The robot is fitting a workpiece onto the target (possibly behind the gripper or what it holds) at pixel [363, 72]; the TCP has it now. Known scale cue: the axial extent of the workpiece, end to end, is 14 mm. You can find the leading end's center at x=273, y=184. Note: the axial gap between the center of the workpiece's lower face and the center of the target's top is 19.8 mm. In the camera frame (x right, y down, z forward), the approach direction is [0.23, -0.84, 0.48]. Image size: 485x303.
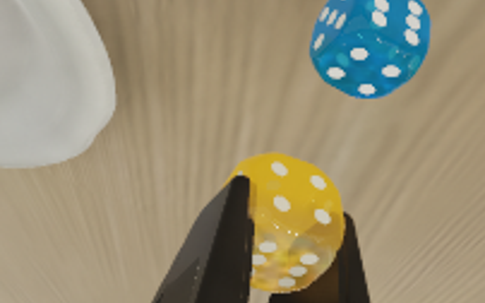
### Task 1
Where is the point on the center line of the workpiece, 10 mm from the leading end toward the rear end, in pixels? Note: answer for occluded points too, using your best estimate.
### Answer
x=276, y=240
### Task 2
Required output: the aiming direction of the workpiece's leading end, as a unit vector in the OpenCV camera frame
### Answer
[0.01, -0.72, 0.70]
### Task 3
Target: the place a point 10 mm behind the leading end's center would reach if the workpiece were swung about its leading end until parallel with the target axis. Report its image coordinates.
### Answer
x=259, y=247
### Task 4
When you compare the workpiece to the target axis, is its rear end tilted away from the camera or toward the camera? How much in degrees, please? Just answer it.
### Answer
14.6° toward
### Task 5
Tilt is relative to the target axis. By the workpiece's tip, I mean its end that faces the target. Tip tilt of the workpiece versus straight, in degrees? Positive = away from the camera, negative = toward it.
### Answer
+14.6°
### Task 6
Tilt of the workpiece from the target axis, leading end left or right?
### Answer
left
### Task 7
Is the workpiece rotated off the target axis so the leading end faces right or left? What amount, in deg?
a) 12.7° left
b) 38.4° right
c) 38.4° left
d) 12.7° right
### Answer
a
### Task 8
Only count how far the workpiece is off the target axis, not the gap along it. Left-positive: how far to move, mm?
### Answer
-9.9 mm
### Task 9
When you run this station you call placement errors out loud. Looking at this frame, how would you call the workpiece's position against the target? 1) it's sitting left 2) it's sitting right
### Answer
1
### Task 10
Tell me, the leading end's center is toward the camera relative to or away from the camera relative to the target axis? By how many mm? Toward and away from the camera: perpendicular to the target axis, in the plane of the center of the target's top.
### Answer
4.4 mm away
